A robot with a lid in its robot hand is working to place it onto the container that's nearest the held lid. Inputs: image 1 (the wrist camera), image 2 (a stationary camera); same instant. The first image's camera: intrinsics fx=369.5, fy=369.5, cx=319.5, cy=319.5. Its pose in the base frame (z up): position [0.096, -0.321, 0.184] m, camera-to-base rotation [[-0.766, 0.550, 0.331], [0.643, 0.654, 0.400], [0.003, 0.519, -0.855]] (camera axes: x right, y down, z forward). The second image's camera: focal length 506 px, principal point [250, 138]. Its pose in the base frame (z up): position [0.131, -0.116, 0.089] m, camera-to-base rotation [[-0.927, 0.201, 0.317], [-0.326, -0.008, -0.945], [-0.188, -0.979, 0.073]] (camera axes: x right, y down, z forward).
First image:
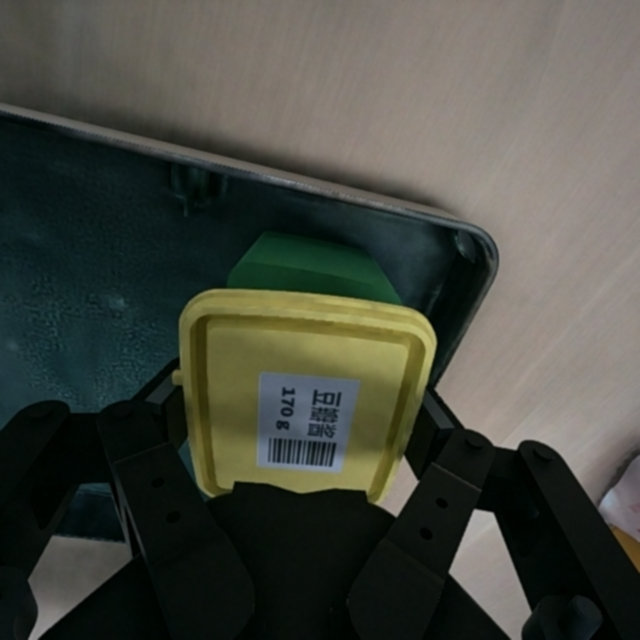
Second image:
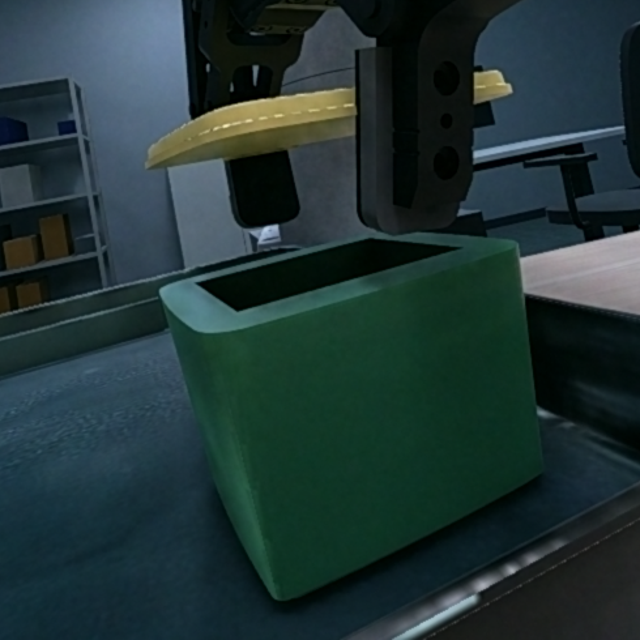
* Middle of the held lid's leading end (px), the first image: [296, 411]
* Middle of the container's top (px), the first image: [301, 362]
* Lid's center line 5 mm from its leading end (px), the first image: [295, 423]
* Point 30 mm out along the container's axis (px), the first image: [297, 415]
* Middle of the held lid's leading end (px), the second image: [315, 138]
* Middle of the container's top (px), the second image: [320, 267]
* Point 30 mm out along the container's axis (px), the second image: [299, 158]
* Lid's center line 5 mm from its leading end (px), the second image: [311, 121]
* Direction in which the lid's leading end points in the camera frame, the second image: [0.19, 0.98, -0.08]
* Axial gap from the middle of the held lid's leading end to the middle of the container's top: 34.7 mm
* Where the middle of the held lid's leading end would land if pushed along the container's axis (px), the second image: [339, 261]
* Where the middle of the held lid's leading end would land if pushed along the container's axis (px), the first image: [300, 349]

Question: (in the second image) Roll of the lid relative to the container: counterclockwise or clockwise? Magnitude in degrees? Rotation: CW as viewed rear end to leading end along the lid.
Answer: Counterclockwise, 7.8°

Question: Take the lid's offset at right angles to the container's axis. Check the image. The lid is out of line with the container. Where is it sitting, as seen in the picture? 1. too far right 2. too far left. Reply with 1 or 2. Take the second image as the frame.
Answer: 1

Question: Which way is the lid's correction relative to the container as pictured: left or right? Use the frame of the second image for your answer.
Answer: Left

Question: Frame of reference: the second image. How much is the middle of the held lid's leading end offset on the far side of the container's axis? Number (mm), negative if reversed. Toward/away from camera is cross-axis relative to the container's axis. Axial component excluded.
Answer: 4.1

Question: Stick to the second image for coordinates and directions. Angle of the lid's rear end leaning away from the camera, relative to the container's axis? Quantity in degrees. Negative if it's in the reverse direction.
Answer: 0.3

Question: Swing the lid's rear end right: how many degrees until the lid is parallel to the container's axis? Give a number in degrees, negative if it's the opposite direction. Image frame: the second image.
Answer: 0.4

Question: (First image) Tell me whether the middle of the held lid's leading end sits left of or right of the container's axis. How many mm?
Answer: Left, 0.5 mm
